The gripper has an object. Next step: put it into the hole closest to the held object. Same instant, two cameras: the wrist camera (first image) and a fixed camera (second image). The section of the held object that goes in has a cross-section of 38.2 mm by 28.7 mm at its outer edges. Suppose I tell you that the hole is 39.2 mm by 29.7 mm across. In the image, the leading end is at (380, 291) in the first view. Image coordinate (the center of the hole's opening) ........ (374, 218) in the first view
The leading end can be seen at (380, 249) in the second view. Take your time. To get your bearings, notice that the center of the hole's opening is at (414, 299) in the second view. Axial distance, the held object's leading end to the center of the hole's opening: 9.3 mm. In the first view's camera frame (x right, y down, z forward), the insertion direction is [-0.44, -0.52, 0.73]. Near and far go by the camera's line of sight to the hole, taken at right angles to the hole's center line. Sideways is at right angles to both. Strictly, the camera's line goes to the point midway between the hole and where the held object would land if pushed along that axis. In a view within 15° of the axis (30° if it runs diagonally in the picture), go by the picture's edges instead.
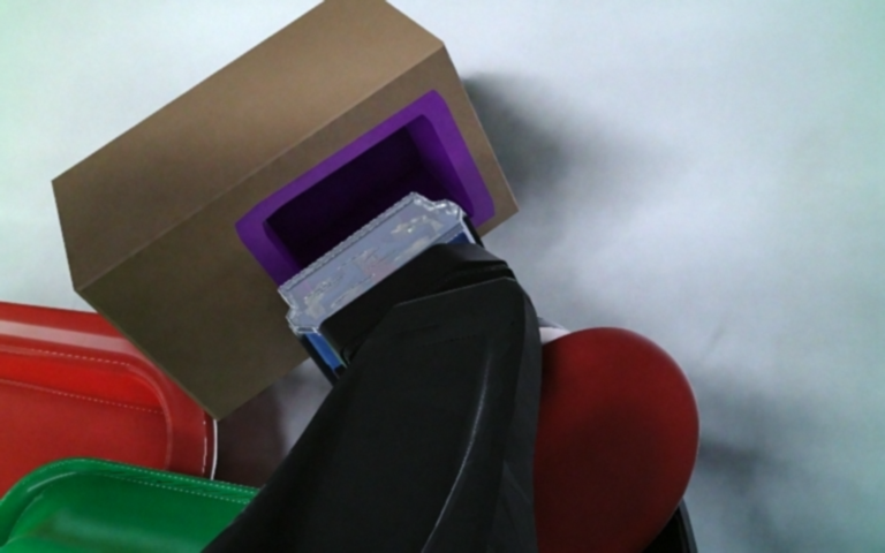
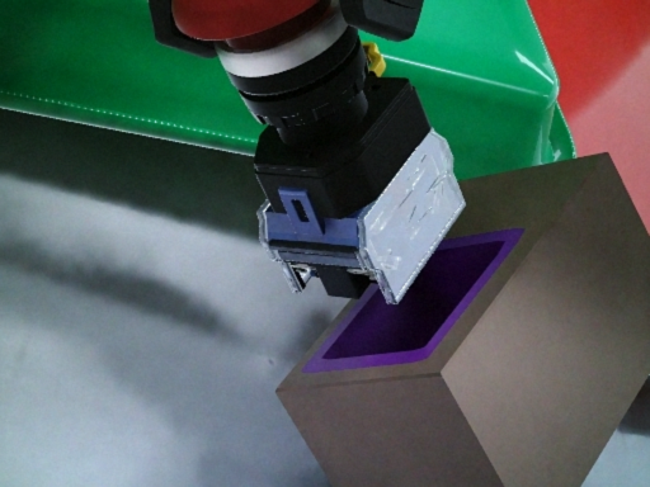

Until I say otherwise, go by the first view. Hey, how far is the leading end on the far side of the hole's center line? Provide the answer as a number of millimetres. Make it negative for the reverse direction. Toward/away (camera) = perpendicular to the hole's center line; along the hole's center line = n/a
9

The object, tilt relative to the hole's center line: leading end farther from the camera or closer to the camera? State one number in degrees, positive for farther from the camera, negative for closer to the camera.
12

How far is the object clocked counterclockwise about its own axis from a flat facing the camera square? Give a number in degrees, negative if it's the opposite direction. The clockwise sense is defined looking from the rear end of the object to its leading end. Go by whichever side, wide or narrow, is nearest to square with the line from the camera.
-14

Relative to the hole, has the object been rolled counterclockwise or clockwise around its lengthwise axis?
clockwise

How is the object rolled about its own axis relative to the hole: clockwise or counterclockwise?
clockwise

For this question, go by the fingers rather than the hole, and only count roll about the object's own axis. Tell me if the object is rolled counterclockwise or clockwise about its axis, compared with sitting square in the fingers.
clockwise

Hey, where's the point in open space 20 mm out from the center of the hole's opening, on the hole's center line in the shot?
(415, 268)

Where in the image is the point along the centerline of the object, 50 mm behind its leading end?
(501, 399)

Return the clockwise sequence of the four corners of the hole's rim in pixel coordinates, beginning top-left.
(256, 223), (424, 109), (477, 213), (329, 316)

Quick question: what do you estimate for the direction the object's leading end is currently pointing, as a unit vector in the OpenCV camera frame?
[-0.43, -0.31, 0.85]

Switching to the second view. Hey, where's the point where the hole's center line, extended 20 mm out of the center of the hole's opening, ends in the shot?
(372, 223)

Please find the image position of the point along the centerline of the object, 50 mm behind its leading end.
(297, 64)

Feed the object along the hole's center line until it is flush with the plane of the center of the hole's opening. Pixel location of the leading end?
(399, 283)

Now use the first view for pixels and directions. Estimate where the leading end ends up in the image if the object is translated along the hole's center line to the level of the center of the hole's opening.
(363, 268)
